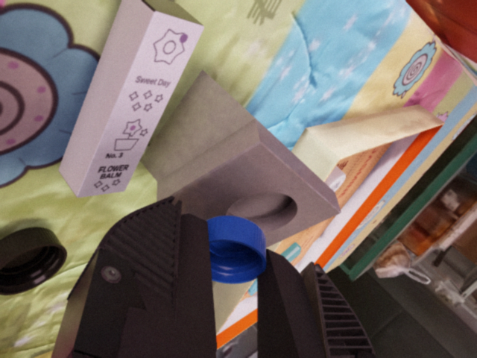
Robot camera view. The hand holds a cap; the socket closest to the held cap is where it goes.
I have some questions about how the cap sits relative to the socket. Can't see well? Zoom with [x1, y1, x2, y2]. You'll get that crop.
[120, 128, 350, 358]
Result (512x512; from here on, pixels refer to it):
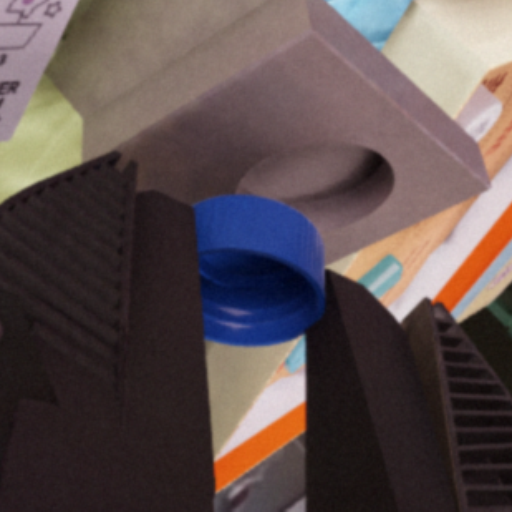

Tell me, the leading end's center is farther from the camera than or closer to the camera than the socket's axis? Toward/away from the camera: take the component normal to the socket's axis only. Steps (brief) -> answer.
Leading end at (246, 241), socket at (315, 191)
Gap along the axis ≈ 11.8 mm
Pushed straight in, it lands at (241, 192)
Its miss has a component of 9.2 px closer to the camera
Scale that way ≈ 2.66 px/mm
Offset = 9.2 / 2.66 = 3.5 mm
So: closer

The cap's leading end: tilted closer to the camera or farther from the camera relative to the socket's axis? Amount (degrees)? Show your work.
If it were straight, the cap would be seen about 59° from end-on
It's seen about 52° from end-on
Its back end leans 59 - 52 = 7° closer to the camera, so its leading end points farther from the camera
So: farther, 7°

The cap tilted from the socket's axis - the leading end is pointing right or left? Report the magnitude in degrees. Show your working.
Leading end at (246, 241)
10 mm back along its center line: (242, 283)
If it were straight, that would be at (251, 286)
The difference has a component of 8.9 px left
At about 5.19 px/mm, that's 8.9 / 5.19 = 1.7 mm
Its back end leans asin(1.7 / 10) = 10° that way, so its leading end points right
So: right, 10°
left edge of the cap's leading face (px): (171, 241)
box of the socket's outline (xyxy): [235, 142, 394, 233]
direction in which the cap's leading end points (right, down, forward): [0.08, -0.69, 0.72]
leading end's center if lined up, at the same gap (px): (323, 239)
